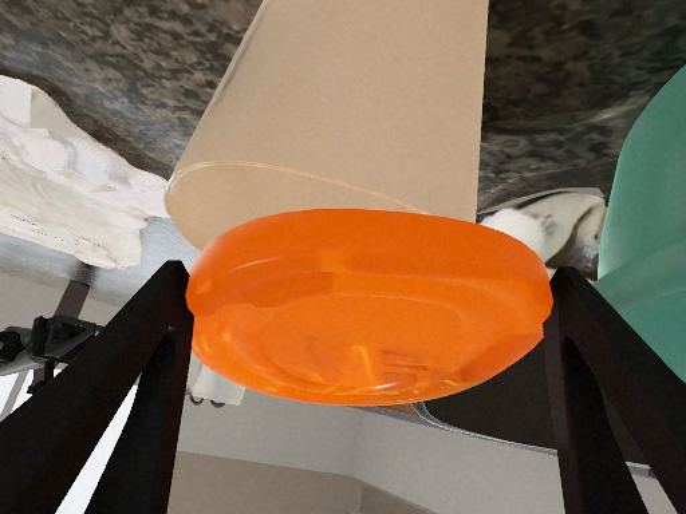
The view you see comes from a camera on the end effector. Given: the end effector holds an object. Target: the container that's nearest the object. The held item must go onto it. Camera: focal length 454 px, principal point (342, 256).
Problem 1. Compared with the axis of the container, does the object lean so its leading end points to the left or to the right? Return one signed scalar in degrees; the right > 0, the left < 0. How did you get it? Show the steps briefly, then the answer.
Leading end at (351, 329)
10 mm back along its center line: (350, 360)
If it were straight, that would be at (344, 360)
The difference has a component of 5.4 px to the right
At about 3.2 px/mm, that's 5.4 / 3.2 = 1.7 mm
Its rear end leans asin(1.7 / 10) = 10° that way, so its leading end points to the left
Final answer: -10
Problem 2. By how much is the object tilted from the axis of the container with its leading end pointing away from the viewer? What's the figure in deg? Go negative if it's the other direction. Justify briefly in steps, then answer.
If it were straight, the object would be seen about 81° from end-on
It's seen about 69° from end-on
Its rear end leans 81 - 69 = 12° toward the viewer, so its leading end points away from the viewer
Final answer: 12
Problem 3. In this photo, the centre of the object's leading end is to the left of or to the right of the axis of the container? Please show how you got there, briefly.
Leading end at (351, 329), container at (309, 261)
Gap along the axis ≈ 18.2 mm
Pushed straight on, it lands at (363, 276)
Its miss has a component of 56.0 px to the right
Scale that way ≈ 3.03 px/mm
Offset = 56.0 / 3.03 = 18.5 mm
Final answer: Right
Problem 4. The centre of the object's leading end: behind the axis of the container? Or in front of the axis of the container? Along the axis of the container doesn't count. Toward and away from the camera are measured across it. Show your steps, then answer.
Leading end at (351, 329), container at (309, 261)
Gap along the axis ≈ 18.2 mm
Pushed straight on, it lands at (363, 276)
Its miss has a component of 2.4 px away from the viewer
Scale that way ≈ 0.85 px/mm
Offset = 2.4 / 0.85 = 2.8 mm
Final answer: Behind
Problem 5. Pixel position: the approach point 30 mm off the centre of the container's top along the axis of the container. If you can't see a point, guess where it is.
(285, 351)
